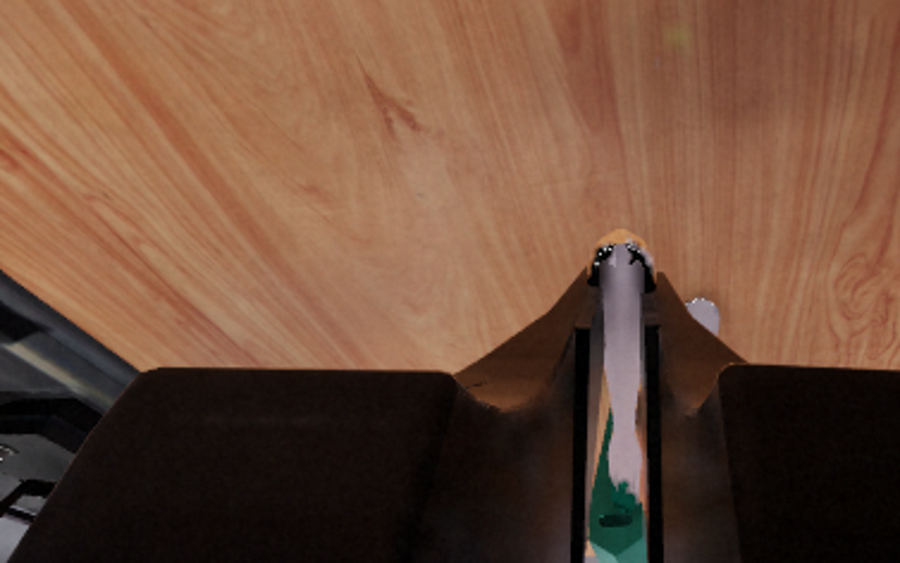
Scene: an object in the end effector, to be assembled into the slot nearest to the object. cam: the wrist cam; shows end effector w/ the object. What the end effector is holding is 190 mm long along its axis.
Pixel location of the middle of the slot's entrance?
[615, 520]

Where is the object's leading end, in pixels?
[625, 512]

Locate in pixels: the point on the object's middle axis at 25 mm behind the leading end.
[625, 494]

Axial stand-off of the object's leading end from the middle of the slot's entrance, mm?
Hard to tell at this size: roughly 0 to 9 mm. A closer look would settle it.

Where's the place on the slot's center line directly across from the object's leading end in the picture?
[614, 517]

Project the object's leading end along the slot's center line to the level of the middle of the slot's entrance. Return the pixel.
[626, 514]

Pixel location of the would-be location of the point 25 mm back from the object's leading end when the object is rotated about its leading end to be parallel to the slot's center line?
[619, 492]

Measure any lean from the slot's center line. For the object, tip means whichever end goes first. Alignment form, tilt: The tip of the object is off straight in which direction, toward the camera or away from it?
The tip is off straight by 4° away from the camera.

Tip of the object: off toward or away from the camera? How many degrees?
Away, 4°

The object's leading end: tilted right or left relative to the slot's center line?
left

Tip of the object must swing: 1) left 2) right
2
